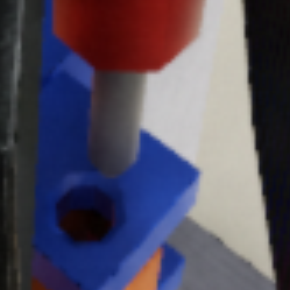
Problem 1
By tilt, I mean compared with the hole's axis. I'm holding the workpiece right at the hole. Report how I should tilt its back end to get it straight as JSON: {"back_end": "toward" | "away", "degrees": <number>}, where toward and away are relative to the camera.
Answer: {"back_end": "away", "degrees": 3}
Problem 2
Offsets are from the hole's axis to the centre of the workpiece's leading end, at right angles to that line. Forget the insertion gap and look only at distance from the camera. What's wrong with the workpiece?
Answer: Too far from the camera.
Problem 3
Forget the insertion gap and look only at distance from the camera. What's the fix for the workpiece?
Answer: Move it toward the camera.
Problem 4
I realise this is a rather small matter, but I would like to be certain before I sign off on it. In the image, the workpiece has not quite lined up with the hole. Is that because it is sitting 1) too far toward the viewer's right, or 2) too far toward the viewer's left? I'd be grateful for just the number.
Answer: 1
